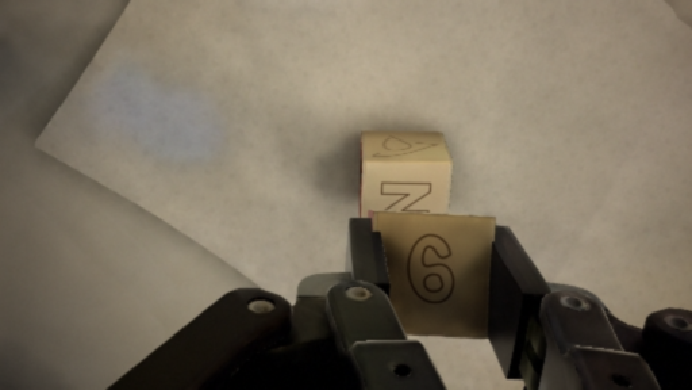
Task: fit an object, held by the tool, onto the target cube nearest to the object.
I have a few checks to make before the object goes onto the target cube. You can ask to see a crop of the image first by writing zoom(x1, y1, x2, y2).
zoom(280, 70, 600, 390)
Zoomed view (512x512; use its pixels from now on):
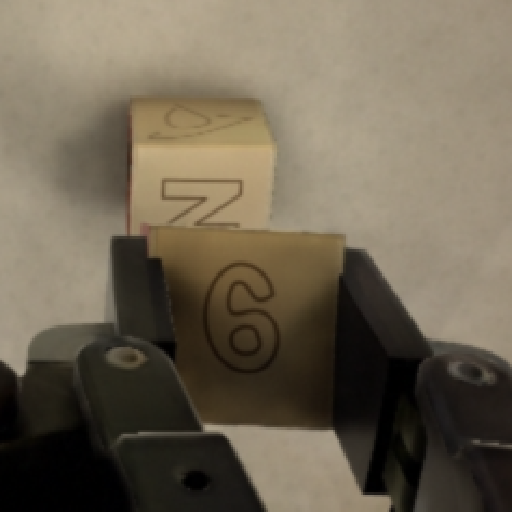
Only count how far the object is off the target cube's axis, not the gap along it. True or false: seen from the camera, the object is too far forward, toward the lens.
False
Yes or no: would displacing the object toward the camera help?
Yes
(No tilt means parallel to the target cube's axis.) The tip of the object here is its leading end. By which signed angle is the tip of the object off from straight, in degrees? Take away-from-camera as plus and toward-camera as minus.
+25°
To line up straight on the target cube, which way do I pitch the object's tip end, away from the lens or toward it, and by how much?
Toward the lens, 25°
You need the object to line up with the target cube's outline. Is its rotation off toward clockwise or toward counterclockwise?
It's off toward clockwise.
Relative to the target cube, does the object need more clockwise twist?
No.
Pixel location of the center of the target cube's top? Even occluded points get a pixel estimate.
[200, 211]
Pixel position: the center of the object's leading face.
[219, 309]
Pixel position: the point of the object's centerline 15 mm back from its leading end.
[230, 318]
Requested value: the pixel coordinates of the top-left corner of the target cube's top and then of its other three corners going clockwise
[131, 144], [278, 146], [266, 275], [127, 272]
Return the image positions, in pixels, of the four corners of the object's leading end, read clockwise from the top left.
[140, 222], [305, 231], [297, 397], [132, 388]
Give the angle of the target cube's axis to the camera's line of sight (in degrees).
26
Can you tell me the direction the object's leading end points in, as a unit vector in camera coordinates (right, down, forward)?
[-0.01, 0.01, 1.00]
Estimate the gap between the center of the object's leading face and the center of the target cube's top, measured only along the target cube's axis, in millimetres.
35.2
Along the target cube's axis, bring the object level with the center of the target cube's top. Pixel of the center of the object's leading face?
[203, 221]
